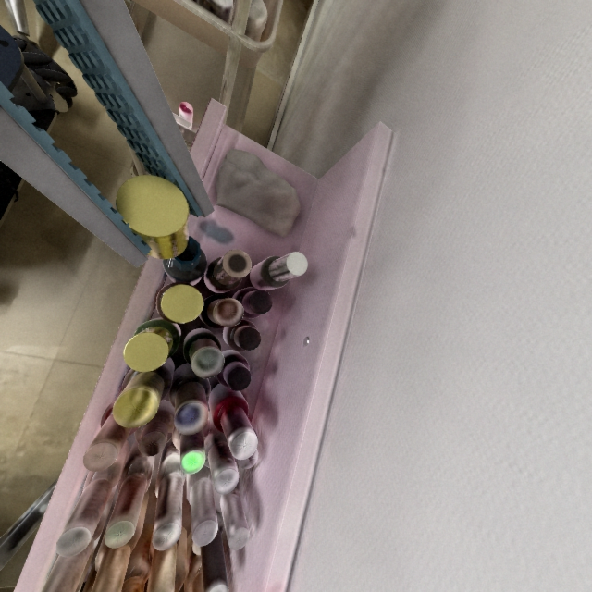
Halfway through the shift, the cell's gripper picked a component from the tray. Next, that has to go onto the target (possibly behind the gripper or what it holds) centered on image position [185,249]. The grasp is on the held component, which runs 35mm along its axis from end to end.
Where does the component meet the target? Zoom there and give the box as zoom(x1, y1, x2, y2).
zoom(70, 150, 210, 290)
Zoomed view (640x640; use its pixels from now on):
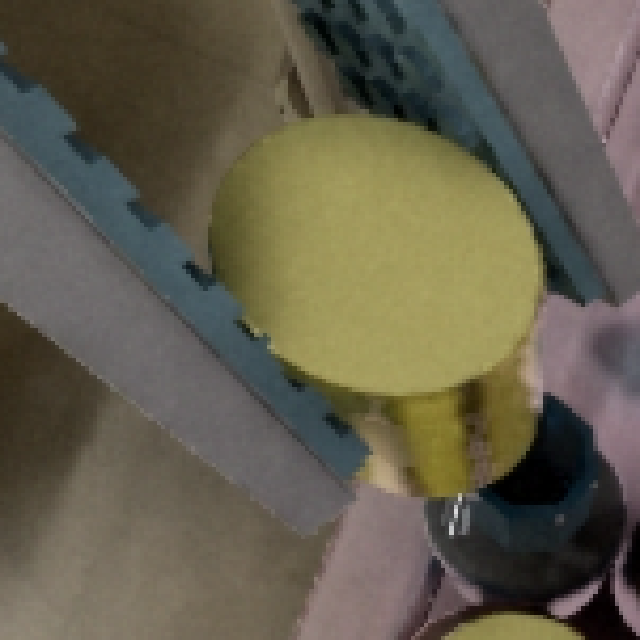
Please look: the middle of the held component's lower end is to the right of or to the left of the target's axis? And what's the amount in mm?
left, 9.4 mm
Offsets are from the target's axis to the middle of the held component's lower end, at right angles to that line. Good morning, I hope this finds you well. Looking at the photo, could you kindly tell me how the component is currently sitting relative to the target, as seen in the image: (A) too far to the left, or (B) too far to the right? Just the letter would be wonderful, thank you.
A
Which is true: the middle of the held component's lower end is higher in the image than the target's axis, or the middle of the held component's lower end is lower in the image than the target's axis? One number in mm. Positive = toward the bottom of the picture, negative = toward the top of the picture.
-0.1
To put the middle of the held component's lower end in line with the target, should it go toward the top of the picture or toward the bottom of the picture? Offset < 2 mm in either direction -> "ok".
ok
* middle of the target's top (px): (529, 453)
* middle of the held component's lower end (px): (424, 394)
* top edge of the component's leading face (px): (427, 292)
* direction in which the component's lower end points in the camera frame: [-0.42, 0.06, 0.91]
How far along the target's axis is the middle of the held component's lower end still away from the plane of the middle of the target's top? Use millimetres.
Can't tell exactly from nearly end-on: roughly 14 to 30 mm. A side view would settle it.
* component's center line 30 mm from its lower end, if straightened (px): (390, 287)
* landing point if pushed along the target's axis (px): (440, 445)
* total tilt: 1 deg
